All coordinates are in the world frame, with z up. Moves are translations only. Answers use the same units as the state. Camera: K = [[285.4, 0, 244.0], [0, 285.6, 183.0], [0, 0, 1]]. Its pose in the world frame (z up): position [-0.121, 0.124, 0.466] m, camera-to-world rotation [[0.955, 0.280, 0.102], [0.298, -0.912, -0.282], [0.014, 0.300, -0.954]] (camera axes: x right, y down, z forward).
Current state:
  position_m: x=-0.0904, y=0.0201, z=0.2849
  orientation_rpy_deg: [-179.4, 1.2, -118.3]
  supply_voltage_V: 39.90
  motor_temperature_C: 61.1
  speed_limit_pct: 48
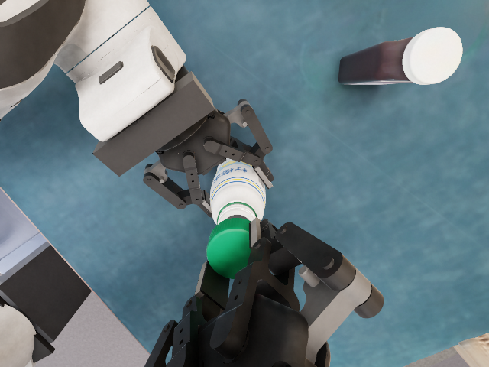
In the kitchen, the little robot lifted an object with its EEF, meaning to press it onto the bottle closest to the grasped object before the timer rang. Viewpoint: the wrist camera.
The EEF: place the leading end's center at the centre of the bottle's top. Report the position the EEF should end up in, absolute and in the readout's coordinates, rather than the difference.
x=-0.0886, y=0.0138, z=0.2472
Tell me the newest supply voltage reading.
39.90 V
